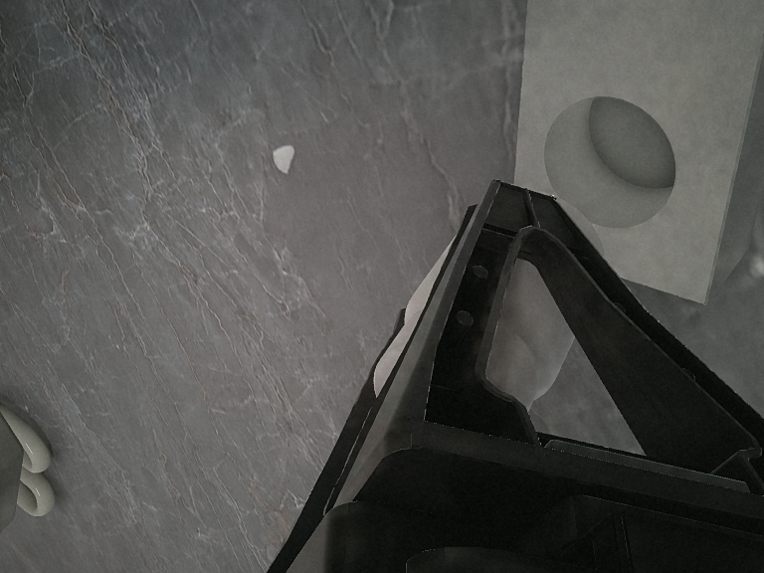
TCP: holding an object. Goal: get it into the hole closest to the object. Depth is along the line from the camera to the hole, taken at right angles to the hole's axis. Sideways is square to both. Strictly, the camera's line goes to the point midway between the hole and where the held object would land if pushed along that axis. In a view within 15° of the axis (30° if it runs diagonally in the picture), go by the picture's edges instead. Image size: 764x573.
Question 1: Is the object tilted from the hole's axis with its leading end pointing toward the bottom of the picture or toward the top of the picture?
Up
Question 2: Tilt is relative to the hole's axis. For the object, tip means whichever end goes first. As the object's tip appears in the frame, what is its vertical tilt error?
Tip tilted up
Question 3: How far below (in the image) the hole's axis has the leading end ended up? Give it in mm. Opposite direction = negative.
3
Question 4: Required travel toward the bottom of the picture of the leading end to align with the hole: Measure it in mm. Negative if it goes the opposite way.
-3
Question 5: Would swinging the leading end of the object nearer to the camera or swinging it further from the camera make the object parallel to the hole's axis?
Nearer
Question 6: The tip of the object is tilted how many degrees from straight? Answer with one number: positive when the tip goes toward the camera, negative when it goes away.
-2°
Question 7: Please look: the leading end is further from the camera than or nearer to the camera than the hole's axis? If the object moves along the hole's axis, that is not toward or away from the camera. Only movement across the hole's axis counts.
Further
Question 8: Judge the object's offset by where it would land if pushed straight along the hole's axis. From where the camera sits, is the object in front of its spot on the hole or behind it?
behind
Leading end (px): (535, 247)
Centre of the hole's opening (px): (607, 164)
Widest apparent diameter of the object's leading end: 139 px
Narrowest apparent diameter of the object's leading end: 111 px
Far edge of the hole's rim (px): (563, 203)
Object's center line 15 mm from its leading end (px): (511, 287)
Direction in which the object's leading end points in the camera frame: [0.43, -0.56, 0.71]
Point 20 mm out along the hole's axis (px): (569, 196)
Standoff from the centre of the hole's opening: 36 mm
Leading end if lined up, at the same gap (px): (535, 225)
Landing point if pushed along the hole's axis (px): (606, 184)
